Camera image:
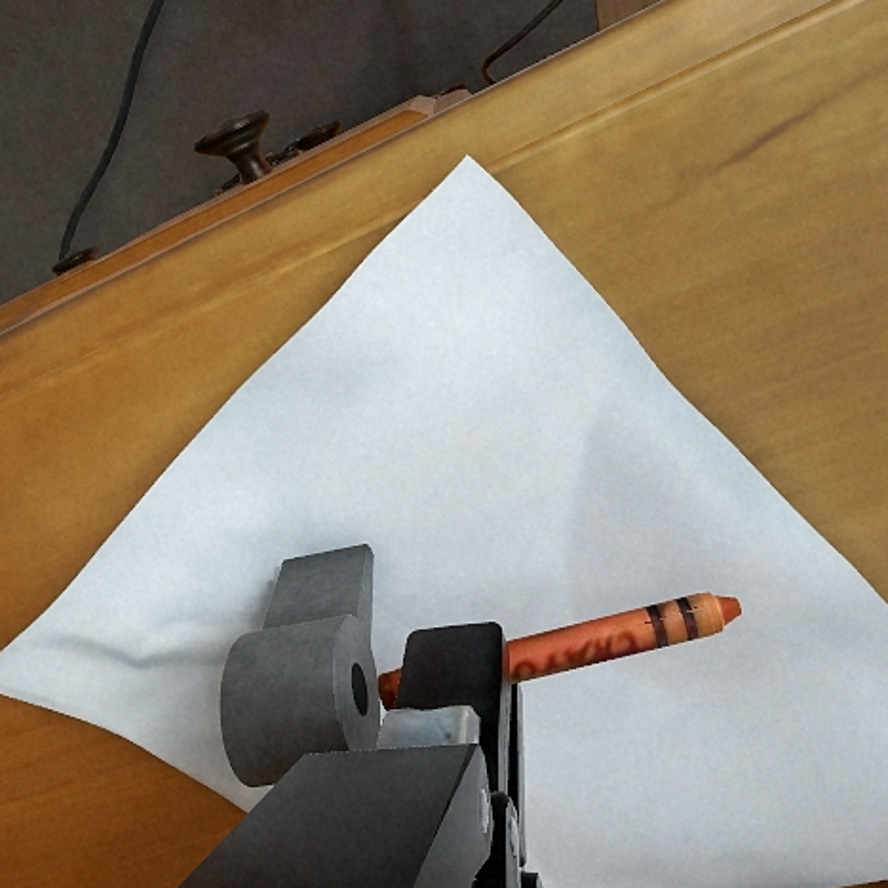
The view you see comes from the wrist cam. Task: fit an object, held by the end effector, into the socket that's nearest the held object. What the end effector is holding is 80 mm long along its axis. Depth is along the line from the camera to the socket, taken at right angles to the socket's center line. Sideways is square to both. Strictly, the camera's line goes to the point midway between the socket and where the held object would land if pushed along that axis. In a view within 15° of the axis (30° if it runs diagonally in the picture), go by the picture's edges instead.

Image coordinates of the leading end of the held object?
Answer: [383, 693]
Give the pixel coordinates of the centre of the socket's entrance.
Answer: [359, 689]
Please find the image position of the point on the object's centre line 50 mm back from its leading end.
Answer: [600, 640]
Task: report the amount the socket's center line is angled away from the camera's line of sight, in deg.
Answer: 73°
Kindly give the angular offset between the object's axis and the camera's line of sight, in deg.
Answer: 76°
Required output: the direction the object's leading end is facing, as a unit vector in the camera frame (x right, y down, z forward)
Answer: [-0.96, 0.27, 0.09]
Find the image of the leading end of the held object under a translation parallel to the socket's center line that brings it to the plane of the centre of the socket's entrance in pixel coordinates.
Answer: [356, 698]
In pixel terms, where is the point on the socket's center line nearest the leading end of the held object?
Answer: [386, 684]
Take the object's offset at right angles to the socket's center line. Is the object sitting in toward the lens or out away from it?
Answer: in
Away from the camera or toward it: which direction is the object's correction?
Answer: Away from the camera.
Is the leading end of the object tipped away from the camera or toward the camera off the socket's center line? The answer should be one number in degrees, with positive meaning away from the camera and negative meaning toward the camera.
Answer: -1
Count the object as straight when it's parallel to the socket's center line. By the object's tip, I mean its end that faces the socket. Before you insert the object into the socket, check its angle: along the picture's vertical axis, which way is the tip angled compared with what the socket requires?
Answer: Down
